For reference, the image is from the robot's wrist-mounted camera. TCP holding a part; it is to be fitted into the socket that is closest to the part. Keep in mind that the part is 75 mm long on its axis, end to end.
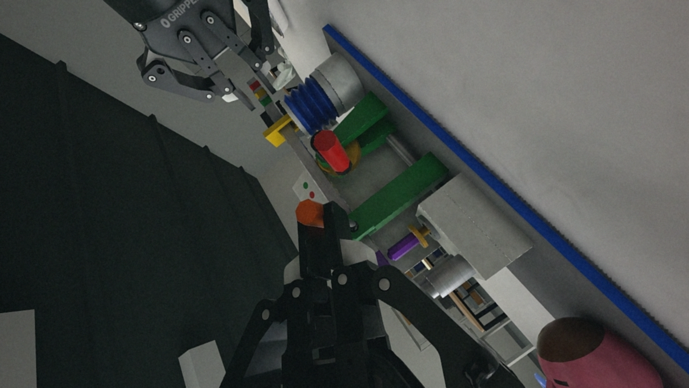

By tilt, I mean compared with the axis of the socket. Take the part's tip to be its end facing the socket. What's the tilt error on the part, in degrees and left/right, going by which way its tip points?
9° right

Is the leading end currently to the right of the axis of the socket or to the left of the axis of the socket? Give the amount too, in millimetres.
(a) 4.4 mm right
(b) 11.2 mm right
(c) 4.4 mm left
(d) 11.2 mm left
a

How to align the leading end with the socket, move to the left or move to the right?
Left

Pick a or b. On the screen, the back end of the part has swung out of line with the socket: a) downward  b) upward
a

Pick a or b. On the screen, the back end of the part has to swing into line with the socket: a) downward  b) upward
b

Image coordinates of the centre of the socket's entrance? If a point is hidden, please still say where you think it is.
(353, 226)

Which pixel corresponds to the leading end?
(354, 223)

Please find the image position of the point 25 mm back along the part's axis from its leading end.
(342, 220)

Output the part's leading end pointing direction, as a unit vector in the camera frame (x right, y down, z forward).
[0.38, 0.20, 0.90]

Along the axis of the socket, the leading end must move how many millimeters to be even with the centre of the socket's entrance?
Can't tell exactly from nearly end-on: about 8 to 30 mm. A look from the side would help.

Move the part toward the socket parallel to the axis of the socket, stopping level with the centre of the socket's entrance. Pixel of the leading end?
(357, 226)

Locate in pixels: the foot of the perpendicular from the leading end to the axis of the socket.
(348, 224)

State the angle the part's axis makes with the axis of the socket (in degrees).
9
